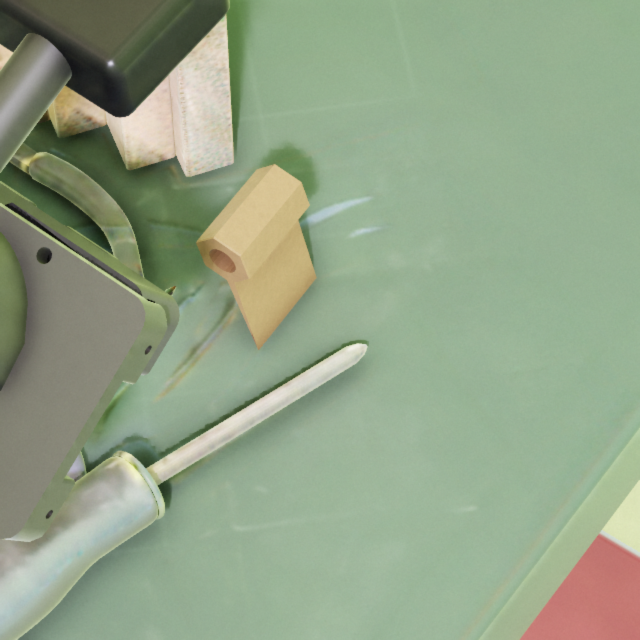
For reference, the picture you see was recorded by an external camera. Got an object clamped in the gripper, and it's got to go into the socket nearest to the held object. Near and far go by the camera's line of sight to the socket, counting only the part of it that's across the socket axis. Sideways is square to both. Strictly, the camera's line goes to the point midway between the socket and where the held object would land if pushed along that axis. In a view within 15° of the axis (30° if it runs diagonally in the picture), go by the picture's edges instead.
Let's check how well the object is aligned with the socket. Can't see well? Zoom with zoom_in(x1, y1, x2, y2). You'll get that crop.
zoom_in(150, 210, 250, 310)
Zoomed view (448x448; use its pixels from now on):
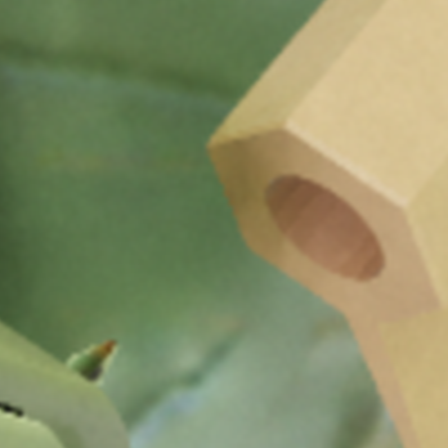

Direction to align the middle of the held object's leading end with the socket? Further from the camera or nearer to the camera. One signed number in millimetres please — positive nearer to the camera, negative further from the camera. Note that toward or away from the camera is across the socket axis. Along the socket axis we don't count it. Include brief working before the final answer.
Leading end at [113, 344], socket at [324, 228]
Gap along the axis ≈ 16.0 mm
Pushed straight in, it lands at [259, 170]
Its miss has a component of 2.9 px nearer to the camera
Scale that way ≈ 7.47 px/mm
Offset = 2.9 / 7.47 = 0.4 mm
Final answer: -0.4

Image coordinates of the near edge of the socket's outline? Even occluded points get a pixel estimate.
[346, 201]

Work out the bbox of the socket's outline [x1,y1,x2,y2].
[265, 175, 384, 280]

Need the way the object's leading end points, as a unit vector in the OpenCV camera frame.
[0.62, -0.61, 0.49]

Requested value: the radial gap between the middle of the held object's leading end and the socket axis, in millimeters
5.5 mm
